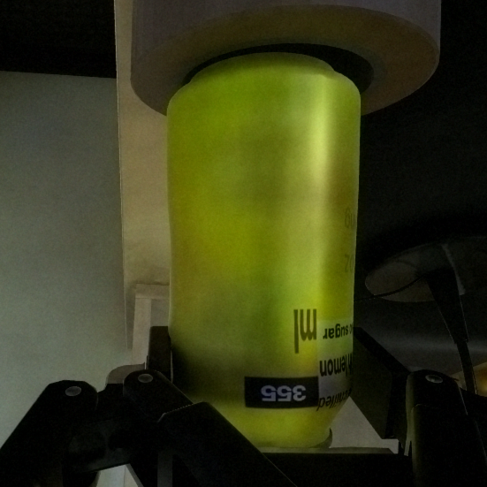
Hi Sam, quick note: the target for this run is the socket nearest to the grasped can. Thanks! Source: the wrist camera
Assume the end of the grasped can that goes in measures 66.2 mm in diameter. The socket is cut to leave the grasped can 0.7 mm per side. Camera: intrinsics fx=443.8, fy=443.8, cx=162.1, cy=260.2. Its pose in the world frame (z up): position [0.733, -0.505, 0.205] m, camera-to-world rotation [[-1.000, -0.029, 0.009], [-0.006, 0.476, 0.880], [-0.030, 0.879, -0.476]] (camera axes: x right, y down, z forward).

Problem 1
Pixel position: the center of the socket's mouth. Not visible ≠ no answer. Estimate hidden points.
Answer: [272, 89]

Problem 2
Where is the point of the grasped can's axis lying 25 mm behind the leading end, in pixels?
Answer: [258, 154]

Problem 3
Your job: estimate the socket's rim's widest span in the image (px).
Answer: 194

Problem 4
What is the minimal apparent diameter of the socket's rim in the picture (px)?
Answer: 74

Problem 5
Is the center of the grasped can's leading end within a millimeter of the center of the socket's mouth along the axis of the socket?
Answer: Yes

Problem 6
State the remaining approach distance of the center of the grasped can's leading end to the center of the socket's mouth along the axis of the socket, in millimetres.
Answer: 0.1 mm

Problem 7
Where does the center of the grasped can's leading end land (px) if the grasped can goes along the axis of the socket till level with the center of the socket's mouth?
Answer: [260, 83]

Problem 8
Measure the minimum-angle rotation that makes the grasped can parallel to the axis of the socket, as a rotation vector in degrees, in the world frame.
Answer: [1, 0, 0]

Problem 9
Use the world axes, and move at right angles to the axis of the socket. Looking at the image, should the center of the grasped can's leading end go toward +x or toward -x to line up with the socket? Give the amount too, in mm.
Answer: 5.4 mm -x

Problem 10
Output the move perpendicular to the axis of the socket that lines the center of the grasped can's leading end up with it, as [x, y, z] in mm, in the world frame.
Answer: [-5.4, 4.0, -2.1]

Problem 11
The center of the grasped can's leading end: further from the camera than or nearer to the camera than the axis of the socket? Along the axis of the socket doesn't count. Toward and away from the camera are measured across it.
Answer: Nearer

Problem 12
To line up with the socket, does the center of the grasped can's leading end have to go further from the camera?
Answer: Yes

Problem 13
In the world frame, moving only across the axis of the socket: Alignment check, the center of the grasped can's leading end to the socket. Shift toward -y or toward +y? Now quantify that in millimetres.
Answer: 4.0 mm +y

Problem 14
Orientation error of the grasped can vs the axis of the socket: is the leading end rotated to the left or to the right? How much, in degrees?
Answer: 0°
